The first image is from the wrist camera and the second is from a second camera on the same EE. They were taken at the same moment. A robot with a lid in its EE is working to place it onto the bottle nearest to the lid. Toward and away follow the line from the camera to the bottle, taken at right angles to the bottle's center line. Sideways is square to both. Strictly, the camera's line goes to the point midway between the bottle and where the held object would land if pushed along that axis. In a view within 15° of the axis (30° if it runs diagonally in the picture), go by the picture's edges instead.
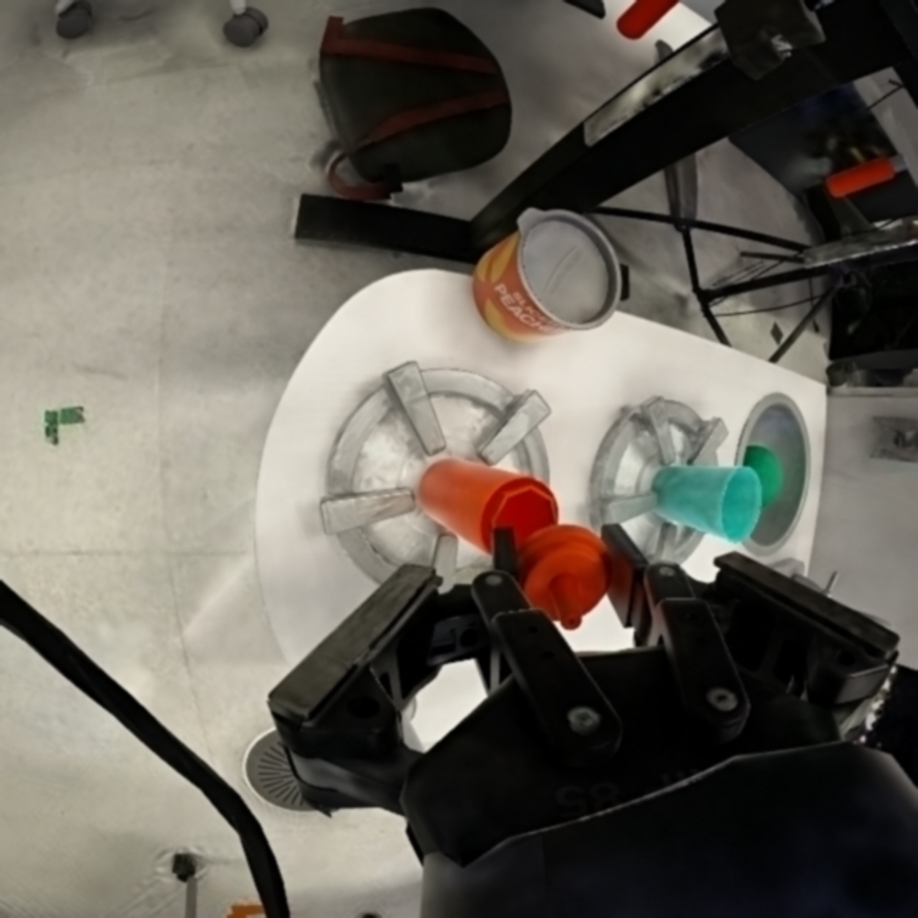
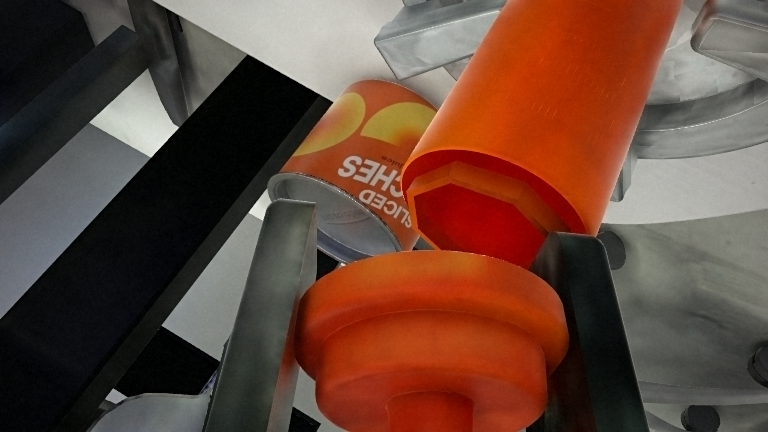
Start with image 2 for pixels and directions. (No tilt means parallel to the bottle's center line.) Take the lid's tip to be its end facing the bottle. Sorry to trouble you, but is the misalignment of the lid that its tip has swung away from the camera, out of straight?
Yes
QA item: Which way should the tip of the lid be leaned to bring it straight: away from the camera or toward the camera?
The tip should be leaned 11° toward the camera.
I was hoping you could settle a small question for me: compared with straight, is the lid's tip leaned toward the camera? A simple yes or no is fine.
No
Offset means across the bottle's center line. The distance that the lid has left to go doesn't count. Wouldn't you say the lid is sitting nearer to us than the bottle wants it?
Yes
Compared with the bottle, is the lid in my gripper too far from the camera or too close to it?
It's too close to the camera.
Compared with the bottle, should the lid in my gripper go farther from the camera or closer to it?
It should go farther from the camera.
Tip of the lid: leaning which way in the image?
Left
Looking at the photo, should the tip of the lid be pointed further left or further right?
It should be pointed further right.
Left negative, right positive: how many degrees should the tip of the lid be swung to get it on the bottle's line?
25°
